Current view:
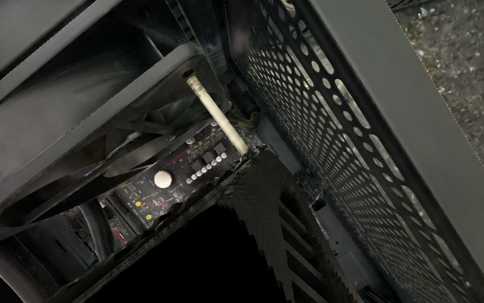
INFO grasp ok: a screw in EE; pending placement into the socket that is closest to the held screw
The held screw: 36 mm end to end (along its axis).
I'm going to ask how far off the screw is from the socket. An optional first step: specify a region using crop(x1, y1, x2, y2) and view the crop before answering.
crop(150, 40, 270, 160)
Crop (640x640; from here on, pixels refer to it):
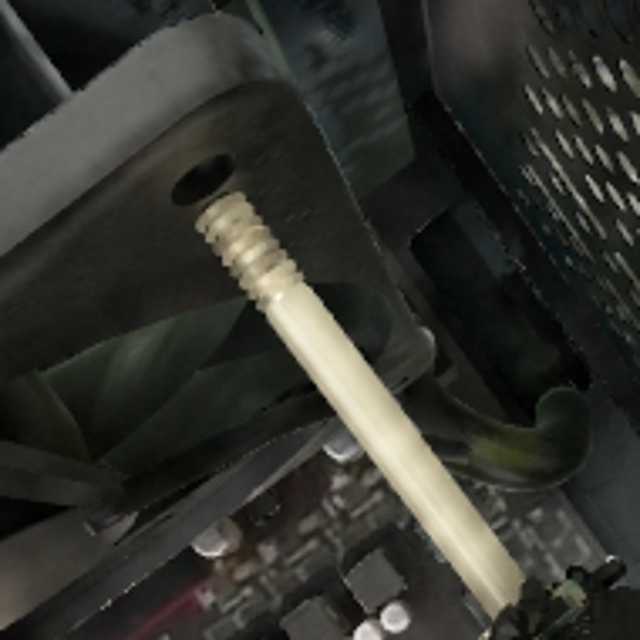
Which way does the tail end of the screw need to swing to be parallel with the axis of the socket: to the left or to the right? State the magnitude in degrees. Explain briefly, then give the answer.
Leading end at [215, 205]
20 mm back along its center line: [421, 481]
If it were straight, that would be at [418, 483]
The difference has a component of 4.1 px to the right
At about 16.55 px/mm, that's 4.1 / 16.55 = 0.2 mm
Its tail end leans asin(0.2 / 20) = 1° that way, so its leading end points to the left
Answer: left, 1°
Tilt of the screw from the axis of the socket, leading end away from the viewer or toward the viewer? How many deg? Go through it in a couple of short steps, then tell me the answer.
If it were straight, the screw would be seen about 70° from end-on
It's seen about 70° from end-on
Its tail end leans 70 - 70 = 0°
Answer: 0°
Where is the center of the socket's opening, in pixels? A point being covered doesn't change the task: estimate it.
[203, 179]
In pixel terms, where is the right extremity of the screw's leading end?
[239, 187]
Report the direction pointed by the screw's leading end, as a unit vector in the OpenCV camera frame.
[-0.60, -0.80, -0.10]
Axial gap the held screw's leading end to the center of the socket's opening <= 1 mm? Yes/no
yes
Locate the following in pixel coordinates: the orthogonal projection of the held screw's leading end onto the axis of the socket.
[207, 186]
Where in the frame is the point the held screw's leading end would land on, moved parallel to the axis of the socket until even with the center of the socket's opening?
[211, 199]
